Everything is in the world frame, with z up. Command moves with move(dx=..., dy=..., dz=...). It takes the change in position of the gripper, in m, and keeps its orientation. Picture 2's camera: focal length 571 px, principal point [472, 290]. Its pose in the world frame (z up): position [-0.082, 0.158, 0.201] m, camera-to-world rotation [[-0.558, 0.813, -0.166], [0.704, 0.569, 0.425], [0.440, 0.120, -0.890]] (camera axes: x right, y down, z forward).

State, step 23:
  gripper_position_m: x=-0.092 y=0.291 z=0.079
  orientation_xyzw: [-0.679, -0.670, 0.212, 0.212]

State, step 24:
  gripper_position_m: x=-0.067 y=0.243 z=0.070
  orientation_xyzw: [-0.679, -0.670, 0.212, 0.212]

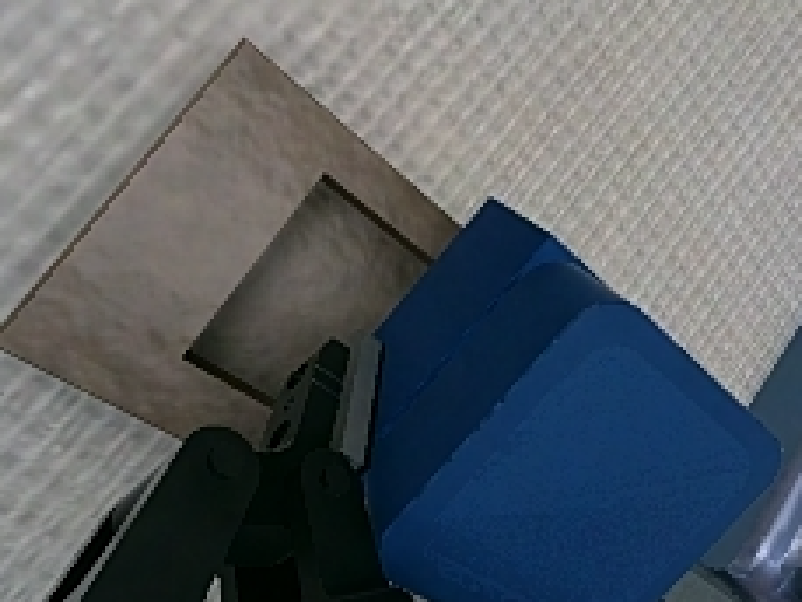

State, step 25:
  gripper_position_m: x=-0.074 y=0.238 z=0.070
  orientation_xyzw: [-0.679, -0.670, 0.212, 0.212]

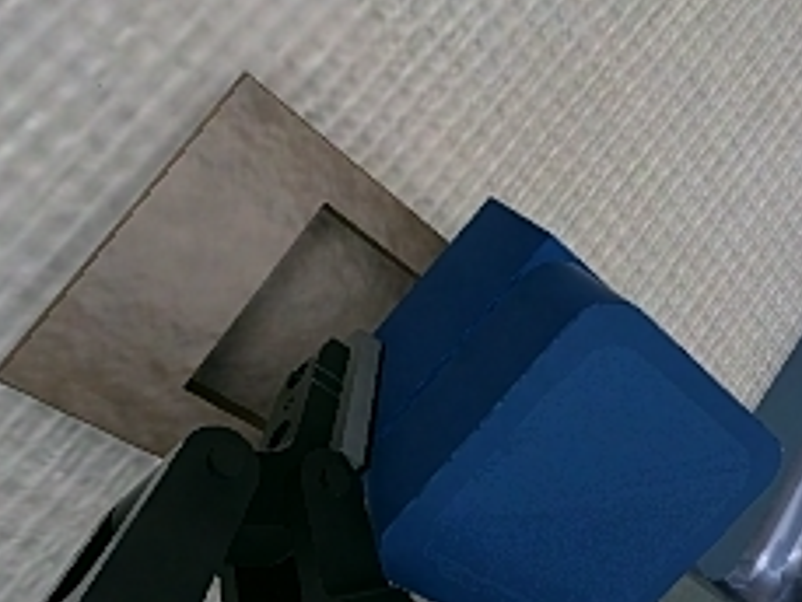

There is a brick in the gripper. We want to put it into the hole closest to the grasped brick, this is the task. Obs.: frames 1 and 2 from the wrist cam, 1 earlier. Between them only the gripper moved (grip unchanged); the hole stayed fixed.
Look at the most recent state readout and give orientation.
[-0.679, -0.670, 0.212, 0.212]

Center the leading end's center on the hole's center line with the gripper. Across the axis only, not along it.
move(dx=0.021, dy=-0.023, dz=0.000)

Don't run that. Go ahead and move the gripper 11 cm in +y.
move(dx=0.000, dy=0.110, dz=0.000)
